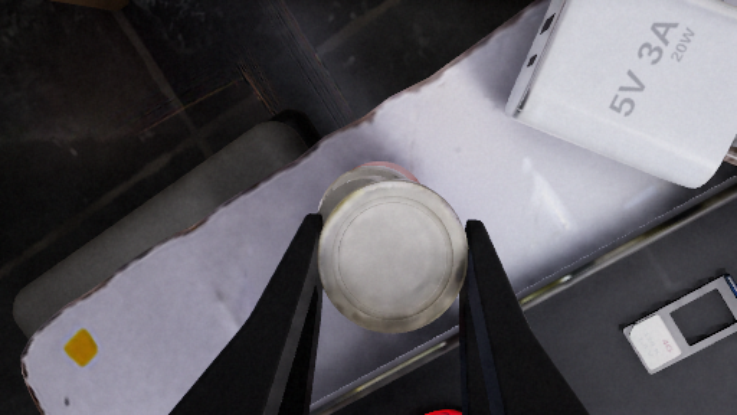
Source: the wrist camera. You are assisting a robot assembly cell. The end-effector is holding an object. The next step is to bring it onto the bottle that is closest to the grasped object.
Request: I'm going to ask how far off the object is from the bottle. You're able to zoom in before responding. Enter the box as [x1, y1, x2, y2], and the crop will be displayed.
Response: [280, 110, 550, 380]
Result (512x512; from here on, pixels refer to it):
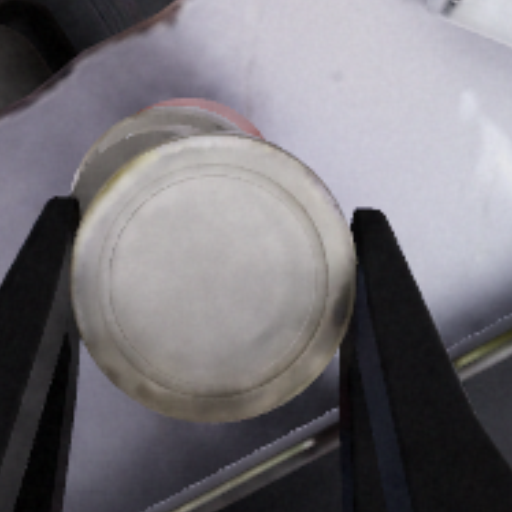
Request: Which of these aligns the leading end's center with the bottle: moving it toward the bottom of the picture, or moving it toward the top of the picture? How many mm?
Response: 3.2 mm up
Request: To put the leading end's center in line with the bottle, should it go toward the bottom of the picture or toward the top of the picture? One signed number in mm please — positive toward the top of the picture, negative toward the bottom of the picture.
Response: 3.2
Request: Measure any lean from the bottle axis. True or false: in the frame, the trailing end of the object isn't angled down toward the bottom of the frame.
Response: True
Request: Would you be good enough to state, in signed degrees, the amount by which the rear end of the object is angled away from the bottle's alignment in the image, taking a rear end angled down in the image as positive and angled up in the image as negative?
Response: -4°
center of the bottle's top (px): [161, 231]
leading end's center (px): [213, 265]
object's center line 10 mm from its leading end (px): [211, 281]
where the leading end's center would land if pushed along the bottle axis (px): [215, 257]
